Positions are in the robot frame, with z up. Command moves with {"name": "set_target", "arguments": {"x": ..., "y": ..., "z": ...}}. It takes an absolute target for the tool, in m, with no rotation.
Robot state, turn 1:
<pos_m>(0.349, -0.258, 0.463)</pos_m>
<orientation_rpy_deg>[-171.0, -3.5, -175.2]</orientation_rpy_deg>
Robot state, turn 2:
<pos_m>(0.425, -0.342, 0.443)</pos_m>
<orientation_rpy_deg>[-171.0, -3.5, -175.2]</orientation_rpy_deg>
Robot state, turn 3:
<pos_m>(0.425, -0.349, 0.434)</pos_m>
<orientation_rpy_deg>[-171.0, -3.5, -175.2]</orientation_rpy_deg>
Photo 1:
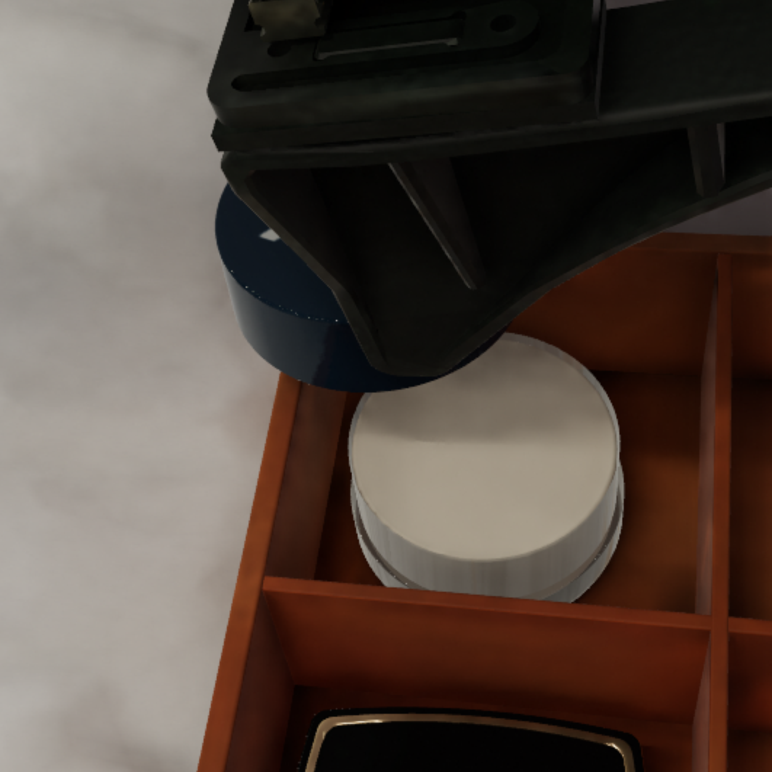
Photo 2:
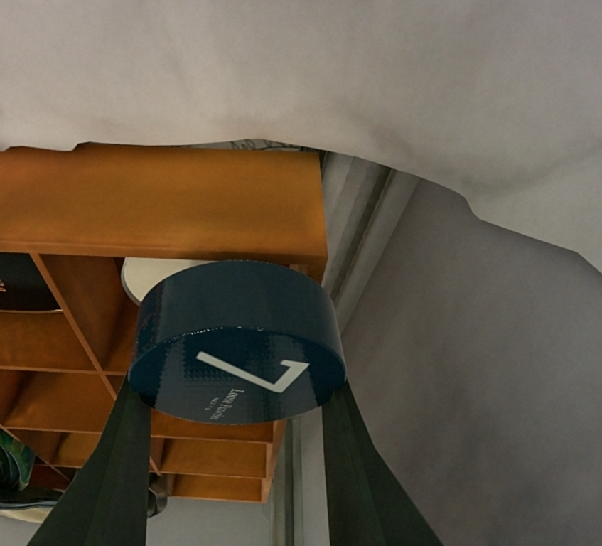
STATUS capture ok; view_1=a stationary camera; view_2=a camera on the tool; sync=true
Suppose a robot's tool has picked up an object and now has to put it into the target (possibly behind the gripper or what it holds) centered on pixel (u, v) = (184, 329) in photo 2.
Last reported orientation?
[-171.0, -3.5, -175.2]
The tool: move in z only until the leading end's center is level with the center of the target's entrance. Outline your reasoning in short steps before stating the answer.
Now at (0.425, -0.349, 0.434)
Move by (0.000, 0.000, -0.013)
x: 0.425 + 0.000 = 0.425
y: -0.349 + 0.000 = -0.349
z: 0.434 - 0.013 = 0.421
Answer: {"name": "set_target", "arguments": {"x": 0.425, "y": -0.349, "z": 0.421}}
